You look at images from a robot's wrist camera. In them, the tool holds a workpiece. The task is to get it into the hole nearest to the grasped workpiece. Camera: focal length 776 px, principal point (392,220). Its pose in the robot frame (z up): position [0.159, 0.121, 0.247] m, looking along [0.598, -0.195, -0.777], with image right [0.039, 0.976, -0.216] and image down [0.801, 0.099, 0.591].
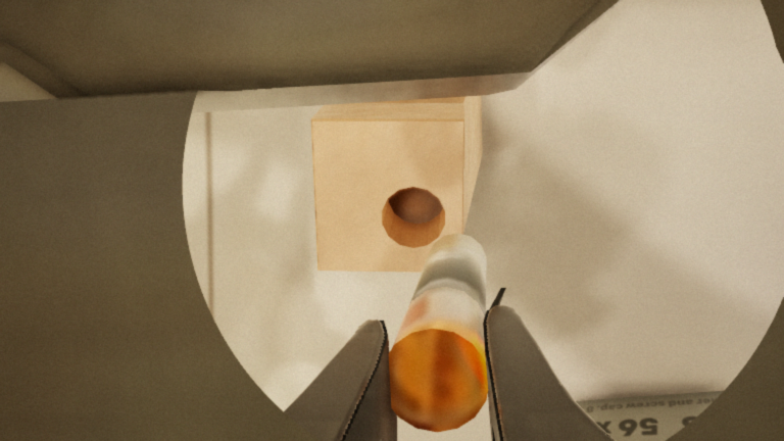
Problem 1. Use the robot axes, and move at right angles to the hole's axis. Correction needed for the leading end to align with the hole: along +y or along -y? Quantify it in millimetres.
-y, 12.1 mm
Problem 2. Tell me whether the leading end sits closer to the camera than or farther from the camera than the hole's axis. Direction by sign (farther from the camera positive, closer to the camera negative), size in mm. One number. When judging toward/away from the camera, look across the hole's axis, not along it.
+1.1
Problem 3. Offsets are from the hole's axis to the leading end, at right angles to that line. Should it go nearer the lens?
Yes
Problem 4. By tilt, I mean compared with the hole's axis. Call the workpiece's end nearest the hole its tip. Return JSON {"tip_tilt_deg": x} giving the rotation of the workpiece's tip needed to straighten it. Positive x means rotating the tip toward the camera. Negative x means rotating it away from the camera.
{"tip_tilt_deg": 8.1}
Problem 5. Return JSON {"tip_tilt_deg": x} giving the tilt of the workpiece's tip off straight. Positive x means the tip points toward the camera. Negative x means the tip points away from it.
{"tip_tilt_deg": -8.1}
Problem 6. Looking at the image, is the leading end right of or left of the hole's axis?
Right
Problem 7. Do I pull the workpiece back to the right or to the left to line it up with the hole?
left
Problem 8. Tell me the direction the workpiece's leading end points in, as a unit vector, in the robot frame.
[0.46, -0.09, -0.89]
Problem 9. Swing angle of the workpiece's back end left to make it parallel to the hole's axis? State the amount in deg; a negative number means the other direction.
-3.2
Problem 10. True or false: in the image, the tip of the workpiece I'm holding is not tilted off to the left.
True
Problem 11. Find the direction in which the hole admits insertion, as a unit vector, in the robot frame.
[0.32, -0.14, -0.94]
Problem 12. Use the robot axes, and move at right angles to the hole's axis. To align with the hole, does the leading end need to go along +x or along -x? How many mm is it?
-x, 1.8 mm
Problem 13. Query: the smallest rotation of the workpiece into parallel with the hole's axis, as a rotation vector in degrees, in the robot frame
[-3, 8, -2]
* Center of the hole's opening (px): (413,217)
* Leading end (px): (457,261)
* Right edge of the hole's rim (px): (445,220)
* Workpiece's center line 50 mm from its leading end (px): (446,321)
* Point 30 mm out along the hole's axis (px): (407,255)
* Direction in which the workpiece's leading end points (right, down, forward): [0.12, -0.17, 0.98]
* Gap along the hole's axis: 29.0 mm
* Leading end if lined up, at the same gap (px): (407,253)
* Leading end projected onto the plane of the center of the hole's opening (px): (456,224)
